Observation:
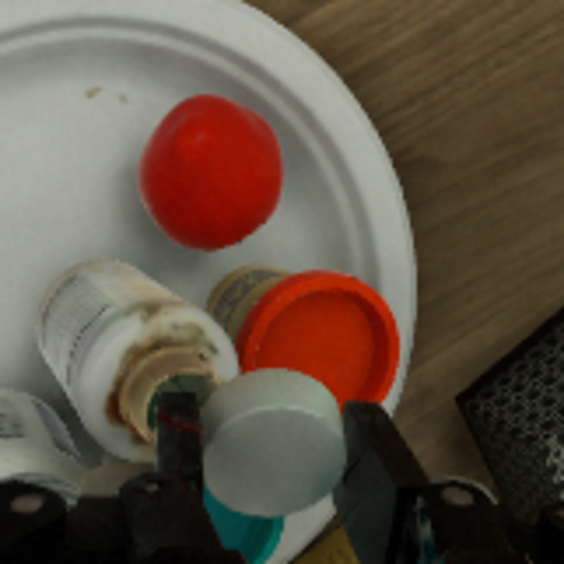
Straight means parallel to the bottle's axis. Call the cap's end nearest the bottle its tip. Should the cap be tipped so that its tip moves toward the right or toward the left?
Its tip should move toward the left.
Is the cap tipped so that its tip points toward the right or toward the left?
Its tip points toward the right.
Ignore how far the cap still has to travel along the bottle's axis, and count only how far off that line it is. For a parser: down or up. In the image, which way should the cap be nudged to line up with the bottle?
down
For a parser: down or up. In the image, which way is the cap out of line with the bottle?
up
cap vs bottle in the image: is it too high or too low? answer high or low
high
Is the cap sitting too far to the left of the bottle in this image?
No
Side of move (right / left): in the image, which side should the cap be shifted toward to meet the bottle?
Left
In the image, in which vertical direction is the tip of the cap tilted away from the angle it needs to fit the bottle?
Up
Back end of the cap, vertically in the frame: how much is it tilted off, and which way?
18°, down
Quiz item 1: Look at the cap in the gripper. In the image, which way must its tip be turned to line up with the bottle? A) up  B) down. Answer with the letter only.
B
